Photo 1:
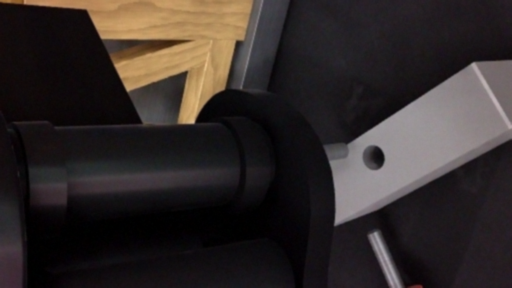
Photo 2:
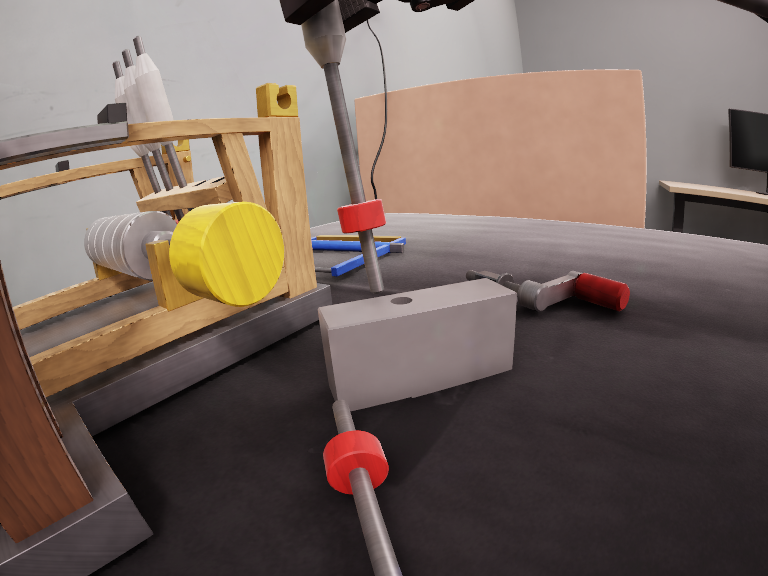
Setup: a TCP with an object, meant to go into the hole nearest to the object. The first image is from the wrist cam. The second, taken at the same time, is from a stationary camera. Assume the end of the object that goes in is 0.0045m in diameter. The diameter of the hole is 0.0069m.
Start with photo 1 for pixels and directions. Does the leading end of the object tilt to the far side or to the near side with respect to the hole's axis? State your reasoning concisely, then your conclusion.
If it were straight, the object would be seen about 35° from end-on
It's seen about 42° from end-on
Its rear end leans 42 - 35 = 7° to the far side, so its leading end points to the near side
Answer: Near side
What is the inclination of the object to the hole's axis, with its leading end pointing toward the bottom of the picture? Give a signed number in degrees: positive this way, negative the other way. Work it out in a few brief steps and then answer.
Leading end at (344,150)
10 mm back along its center line: (319,154)
If it were straight, that would be at (323,155)
The difference has a component of 2.0 px toward the top of the picture
At about 3.76 px/mm, that's 2.0 / 3.76 = 0.5 mm
Its rear end leans asin(0.5 / 10) = 3° that way, so its leading end points toward the bottom of the picture
Answer: 3
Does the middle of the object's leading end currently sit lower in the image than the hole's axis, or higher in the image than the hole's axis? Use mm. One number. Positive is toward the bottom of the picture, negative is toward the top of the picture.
-3.8
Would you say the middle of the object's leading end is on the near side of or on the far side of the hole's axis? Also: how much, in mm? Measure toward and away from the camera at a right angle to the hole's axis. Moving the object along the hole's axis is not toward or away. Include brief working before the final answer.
Photo 1: leading end at (344,150), hole at (373,157)
Photo 2: leading end at (378,292), hole at (401,300)
Let g be the gap along the axis, d the offset away from photo 1's camera, and s the offset downward in photo 1
s ≈ -3.8 mm
In photo 1 it looks 7.0 mm out along the axis: 0.53 g + 0.85 d + 0.02 s = 7.0
In photo 2 it looks 3.0 mm out along the axis: 0.94 g - 0.02 d - 0.34 s = 3.0
Solving: g = 2.0 mm, d = 7.1 mm
Answer: 7.1 mm to the far side
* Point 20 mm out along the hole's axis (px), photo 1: (331,168)
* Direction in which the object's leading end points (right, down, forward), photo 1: [0.76, -0.09, 0.64]
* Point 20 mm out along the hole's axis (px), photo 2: (397,237)
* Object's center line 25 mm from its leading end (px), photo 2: (361,215)
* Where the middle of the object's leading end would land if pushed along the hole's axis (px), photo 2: (378,298)
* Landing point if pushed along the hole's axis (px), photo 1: (348,149)
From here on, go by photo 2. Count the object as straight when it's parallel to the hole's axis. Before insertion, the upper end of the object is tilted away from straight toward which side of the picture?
Left
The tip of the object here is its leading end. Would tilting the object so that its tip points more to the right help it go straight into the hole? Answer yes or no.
no
